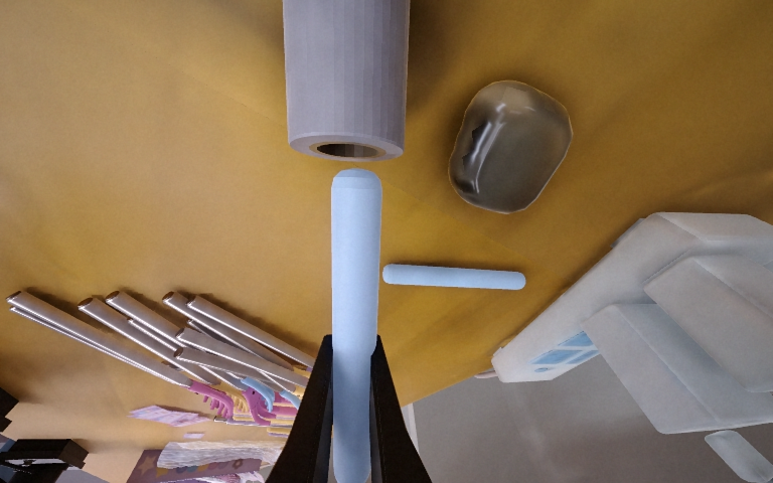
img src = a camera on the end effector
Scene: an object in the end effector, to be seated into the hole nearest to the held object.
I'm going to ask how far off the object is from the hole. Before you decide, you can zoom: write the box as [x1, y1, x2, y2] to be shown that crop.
[240, 100, 480, 340]
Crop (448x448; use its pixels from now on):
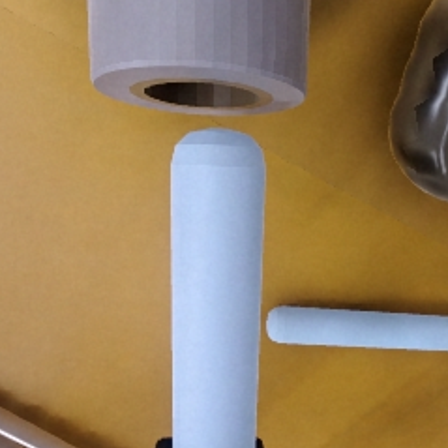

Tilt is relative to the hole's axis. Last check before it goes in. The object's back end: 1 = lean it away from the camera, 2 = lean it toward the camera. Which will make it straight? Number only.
2

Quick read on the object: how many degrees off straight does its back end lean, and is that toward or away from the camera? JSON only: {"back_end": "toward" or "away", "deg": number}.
{"back_end": "away", "deg": 3}

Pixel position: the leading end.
(219, 129)

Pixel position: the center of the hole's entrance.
(203, 96)

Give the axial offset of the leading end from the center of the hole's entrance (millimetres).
4.4

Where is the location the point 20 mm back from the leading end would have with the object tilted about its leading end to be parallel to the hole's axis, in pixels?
(218, 268)

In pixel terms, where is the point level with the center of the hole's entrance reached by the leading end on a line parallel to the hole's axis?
(220, 96)

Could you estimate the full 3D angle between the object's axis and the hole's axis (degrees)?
3
